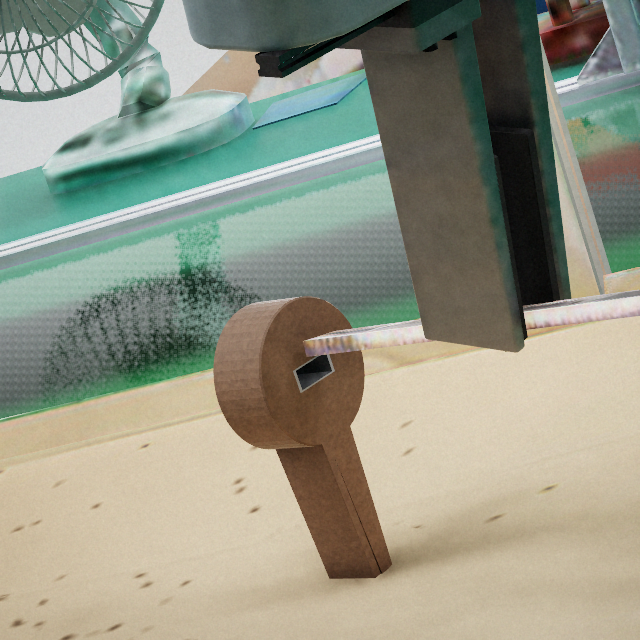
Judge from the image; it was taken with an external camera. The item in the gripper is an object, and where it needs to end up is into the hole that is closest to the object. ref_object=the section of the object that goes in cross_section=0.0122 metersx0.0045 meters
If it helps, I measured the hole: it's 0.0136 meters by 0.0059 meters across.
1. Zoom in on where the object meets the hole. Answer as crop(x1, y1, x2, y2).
crop(240, 250, 450, 460)
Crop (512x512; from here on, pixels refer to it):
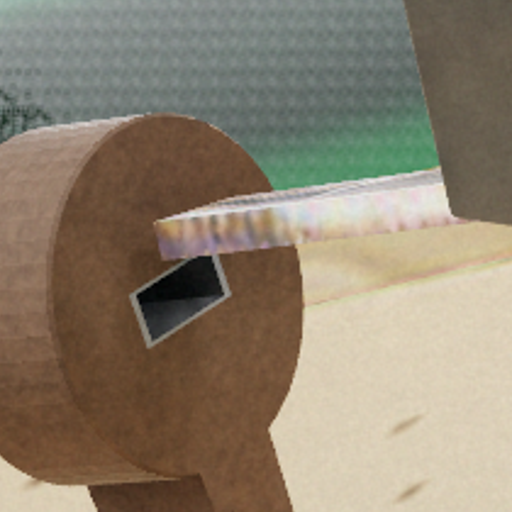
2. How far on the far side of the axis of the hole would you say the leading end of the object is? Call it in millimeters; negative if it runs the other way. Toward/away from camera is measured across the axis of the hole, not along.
-1
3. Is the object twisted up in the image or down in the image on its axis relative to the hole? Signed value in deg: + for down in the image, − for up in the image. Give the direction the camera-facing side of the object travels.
-9.6
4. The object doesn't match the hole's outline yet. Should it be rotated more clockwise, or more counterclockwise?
It should be rotated more counterclockwise.
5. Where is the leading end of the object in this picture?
(192, 229)
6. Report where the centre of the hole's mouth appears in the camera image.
(180, 295)
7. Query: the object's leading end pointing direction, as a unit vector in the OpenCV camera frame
[-0.71, 0.10, 0.70]
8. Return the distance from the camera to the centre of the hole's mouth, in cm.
67.1 cm
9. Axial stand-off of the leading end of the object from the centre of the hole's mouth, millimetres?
4 mm
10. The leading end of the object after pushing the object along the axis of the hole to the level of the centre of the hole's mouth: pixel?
(169, 232)
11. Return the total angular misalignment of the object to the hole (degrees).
1.1 degrees
